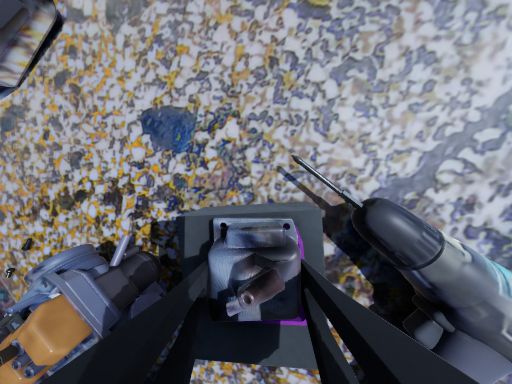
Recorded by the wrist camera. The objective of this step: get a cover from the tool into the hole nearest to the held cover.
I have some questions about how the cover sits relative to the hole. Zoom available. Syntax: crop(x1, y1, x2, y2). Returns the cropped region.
crop(150, 164, 370, 384)
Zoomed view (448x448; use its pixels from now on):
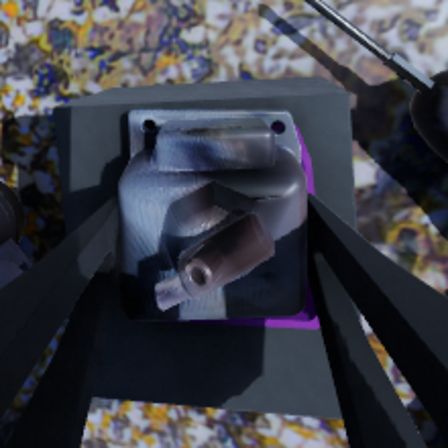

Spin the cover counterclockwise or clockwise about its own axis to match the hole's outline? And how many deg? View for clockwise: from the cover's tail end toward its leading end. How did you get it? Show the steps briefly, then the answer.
Across its leading end, its midline runs from (129, 203) to (301, 205)
Matched to the hole, that would run from (130, 211) to (300, 198)
So it's rolled about 5° clockwise
Answer: counterclockwise, 5°

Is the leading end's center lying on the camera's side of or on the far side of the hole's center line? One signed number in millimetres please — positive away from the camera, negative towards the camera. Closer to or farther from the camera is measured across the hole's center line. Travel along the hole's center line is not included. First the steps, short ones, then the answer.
Leading end at (215, 204), hole at (228, 227)
Gap along the axis ≈ 5.8 mm
Pushed straight in, it lands at (217, 196)
Its miss has a component of 27.3 px towards the camera
Scale that way ≈ 2.63 px/mm
Offset = 27.3 / 2.63 = 10.4 mm
Answer: -10.4

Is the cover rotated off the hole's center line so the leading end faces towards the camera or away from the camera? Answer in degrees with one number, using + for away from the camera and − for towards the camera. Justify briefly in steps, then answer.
If it were straight, the cover would be seen about 29° from end-on
It's seen about 28° from end-on
Its tail end leans 29 - 28 = 1° towards the camera, so its leading end points away from the camera
Answer: 1

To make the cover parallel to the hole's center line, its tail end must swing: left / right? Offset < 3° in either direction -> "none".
left

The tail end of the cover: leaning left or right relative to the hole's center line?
right
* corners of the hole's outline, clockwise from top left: (141, 137), (309, 131), (320, 321), (156, 313)
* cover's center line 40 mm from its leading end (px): (217, 298)
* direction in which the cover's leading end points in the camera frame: [-0.01, -0.05, 1.00]
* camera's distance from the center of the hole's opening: 13.1 cm
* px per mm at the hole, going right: 2.8
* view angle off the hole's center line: 32°
